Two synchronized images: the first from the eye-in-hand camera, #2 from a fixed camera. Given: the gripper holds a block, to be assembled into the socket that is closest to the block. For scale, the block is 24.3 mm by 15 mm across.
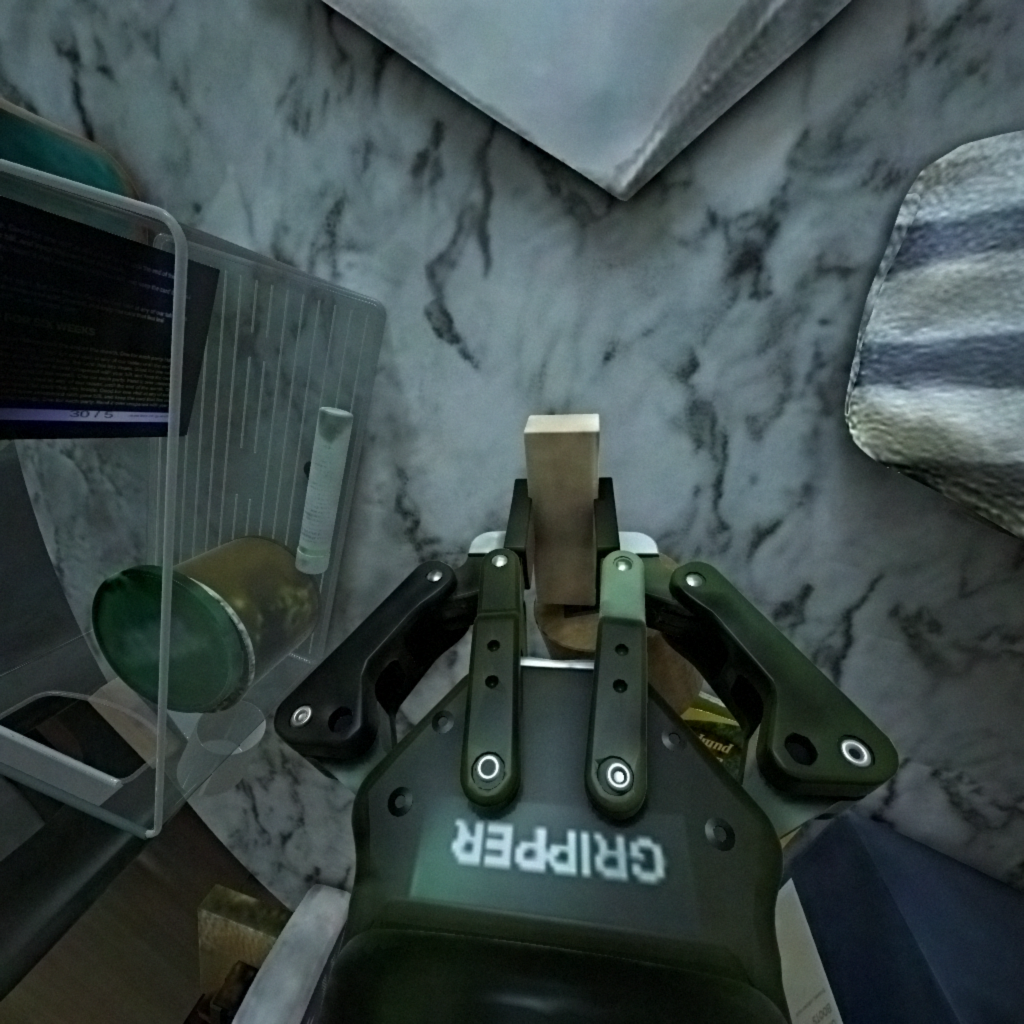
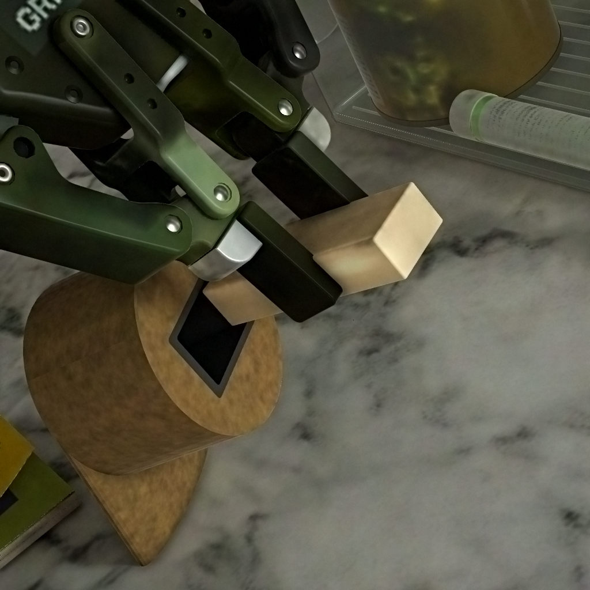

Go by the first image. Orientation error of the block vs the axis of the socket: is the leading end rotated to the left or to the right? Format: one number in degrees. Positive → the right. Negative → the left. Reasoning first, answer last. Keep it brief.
Leading end at (566, 592)
50 mm back along its center line: (564, 491)
If it were straight, that would be at (530, 492)
The difference has a component of 32.2 px to the right
At about 2.7 px/mm, that's 32.2 / 2.7 = 11.9 mm
Its back end leans asin(11.9 / 50) = 14° that way, so its leading end points to the left
Final answer: -14
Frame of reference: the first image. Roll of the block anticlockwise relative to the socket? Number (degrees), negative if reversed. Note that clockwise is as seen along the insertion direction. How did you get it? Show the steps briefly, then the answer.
Across its leading end, its midline runs from (538, 591) to (595, 593)
Matched to the socket, that would run from (538, 592) to (595, 593)
So it's rolled about 2° clockwise
Final answer: -2
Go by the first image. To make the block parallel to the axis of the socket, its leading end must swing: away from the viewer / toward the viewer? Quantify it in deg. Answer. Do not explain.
6° toward
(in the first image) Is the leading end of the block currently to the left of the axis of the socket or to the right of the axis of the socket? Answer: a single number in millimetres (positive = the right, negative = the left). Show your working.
Leading end at (566, 592), socket at (606, 591)
Gap along the axis ≈ 5.8 mm
Pushed straight in, it lands at (570, 602)
Its miss has a component of 37.8 px to the left
Scale that way ≈ 2.33 px/mm
Offset = 37.8 / 2.33 = 16.2 mm
Final answer: -16.2
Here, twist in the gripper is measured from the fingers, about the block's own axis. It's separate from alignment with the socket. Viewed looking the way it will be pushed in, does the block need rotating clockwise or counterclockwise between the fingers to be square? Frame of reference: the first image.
counterclockwise
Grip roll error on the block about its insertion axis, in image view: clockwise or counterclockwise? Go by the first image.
clockwise
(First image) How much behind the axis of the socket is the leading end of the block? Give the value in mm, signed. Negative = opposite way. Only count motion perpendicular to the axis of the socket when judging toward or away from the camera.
-0.3
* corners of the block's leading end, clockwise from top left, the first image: (539, 579), (595, 581), (595, 606), (536, 603)
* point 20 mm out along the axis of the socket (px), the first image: (594, 554)
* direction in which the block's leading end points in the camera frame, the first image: [0.08, 0.84, 0.54]
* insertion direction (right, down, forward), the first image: [0.33, 0.84, 0.44]
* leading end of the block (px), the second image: (236, 282)
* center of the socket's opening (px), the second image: (213, 329)
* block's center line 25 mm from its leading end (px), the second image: (287, 266)
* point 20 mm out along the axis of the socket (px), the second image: (263, 309)
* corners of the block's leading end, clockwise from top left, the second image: (240, 238), (270, 273), (231, 327), (200, 291)
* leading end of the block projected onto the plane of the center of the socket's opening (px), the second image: (222, 288)
